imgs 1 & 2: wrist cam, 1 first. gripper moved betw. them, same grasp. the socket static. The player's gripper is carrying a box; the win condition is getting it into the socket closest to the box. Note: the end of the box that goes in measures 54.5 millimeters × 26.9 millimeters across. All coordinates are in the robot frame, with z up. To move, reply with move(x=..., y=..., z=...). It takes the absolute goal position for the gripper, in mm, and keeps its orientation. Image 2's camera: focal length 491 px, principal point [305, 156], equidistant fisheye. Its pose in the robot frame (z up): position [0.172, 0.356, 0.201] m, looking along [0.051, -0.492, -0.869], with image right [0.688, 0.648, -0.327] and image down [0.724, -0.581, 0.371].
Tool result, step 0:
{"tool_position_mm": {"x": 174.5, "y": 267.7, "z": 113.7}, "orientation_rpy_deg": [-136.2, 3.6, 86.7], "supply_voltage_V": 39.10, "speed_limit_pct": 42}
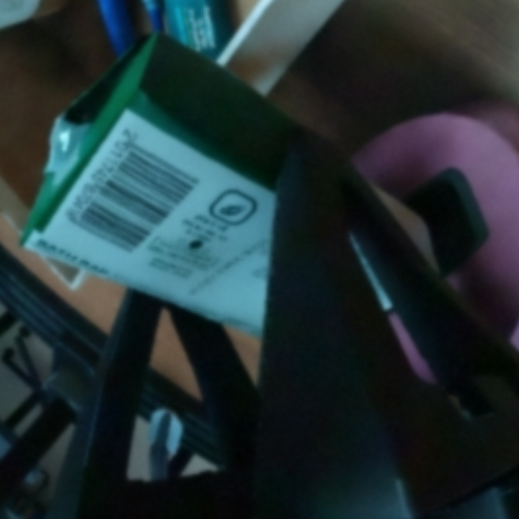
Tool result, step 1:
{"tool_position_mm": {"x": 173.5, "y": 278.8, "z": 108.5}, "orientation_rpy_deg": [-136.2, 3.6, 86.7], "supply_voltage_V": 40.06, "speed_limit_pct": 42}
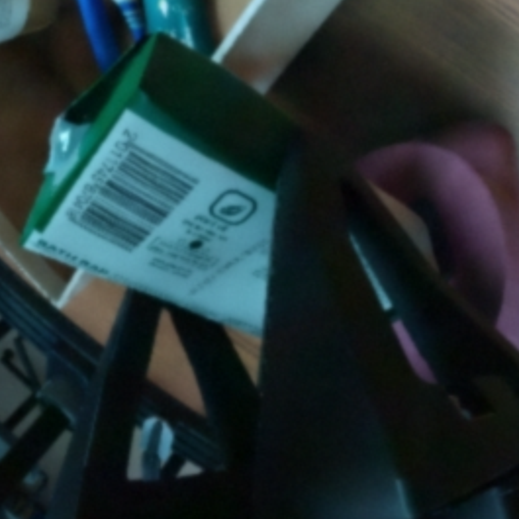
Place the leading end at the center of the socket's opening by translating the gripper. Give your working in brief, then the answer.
Now at {"x": 173.5, "y": 278.8, "z": 108.5}
Move by {"x": 2.4, "y": -2.4, "z": -4.8}
x: 173.5 + 2.4 = 175.9
y: 278.8 - 2.4 = 276.4
z: 108.5 - 4.8 = 103.7
Final answer: move(x=175.9, y=276.4, z=103.7)
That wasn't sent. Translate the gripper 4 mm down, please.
move(x=173.5, y=278.8, z=104.5)
